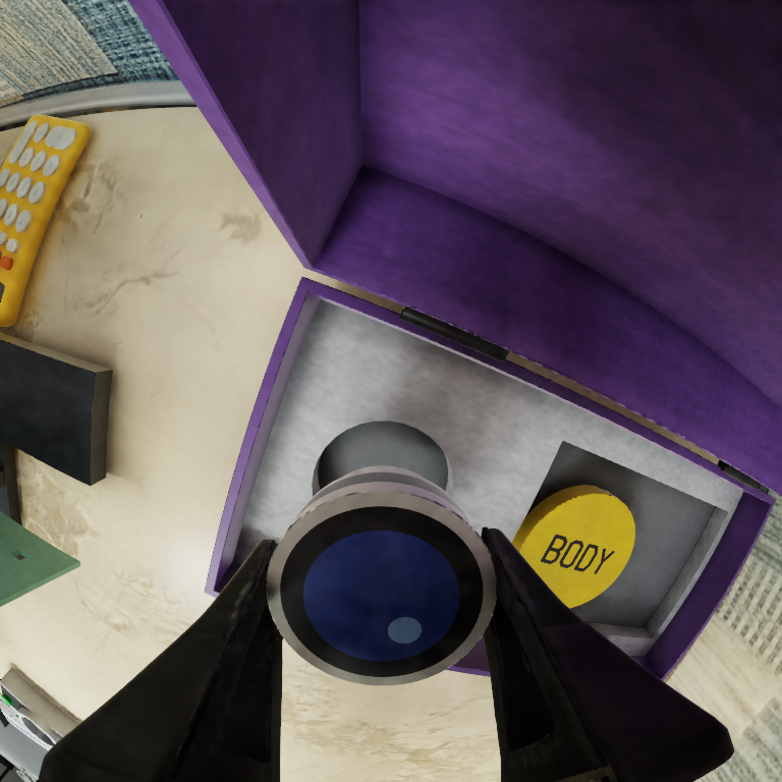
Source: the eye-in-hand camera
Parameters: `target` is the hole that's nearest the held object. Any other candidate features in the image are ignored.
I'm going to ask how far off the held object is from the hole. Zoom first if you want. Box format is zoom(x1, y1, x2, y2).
zoom(160, 310, 570, 720)
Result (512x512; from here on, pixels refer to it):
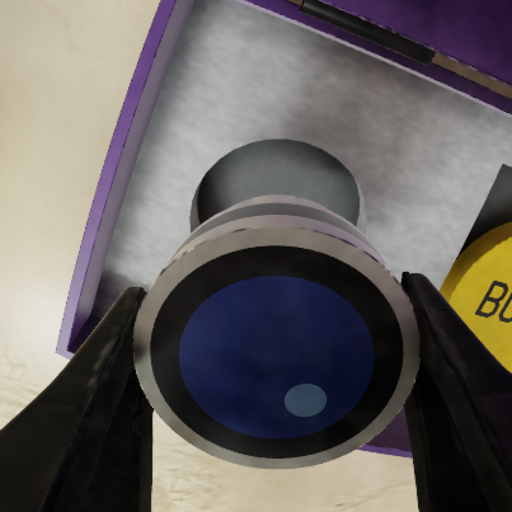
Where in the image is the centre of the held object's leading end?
[277, 281]
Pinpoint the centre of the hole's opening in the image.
[278, 226]
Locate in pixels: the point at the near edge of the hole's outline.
[278, 138]
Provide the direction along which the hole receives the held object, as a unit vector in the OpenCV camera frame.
[-0.02, -0.13, 0.99]
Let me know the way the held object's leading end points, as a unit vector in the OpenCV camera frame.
[-0.01, 0.02, 1.00]
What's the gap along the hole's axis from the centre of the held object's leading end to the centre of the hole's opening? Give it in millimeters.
28.2 mm
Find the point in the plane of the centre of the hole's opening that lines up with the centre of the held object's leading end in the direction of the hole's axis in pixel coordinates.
[277, 240]
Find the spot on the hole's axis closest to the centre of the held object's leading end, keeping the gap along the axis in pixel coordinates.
[278, 265]
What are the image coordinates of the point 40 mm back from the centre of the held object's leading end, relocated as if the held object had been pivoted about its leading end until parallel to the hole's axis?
[278, 374]
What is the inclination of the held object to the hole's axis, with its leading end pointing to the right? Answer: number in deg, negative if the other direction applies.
0
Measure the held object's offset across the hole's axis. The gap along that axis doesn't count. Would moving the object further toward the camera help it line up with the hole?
Yes
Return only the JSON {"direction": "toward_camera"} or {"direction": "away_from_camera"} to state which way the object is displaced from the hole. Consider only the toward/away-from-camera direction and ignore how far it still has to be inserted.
{"direction": "away_from_camera"}
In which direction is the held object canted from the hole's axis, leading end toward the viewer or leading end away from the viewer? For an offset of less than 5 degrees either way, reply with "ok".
Away
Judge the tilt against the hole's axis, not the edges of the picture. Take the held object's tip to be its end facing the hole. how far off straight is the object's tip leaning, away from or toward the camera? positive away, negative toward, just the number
+9°
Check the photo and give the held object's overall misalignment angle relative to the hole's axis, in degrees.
9 degrees
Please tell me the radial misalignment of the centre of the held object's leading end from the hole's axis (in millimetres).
5.2 mm
